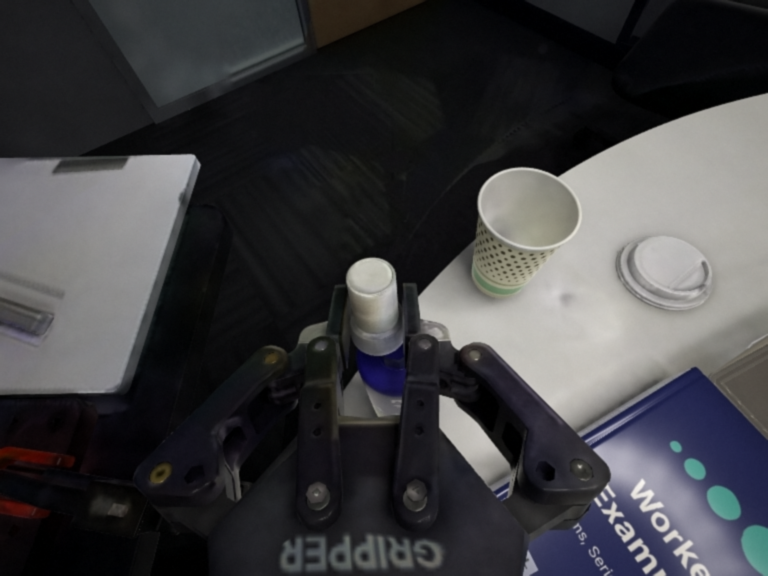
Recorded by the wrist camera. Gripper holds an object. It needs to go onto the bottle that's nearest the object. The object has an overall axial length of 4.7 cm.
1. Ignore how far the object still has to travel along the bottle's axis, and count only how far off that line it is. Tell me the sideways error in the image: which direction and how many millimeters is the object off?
Left, 8 mm
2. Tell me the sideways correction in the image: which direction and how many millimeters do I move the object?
Right, 8 mm
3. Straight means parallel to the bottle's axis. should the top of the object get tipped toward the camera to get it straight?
yes
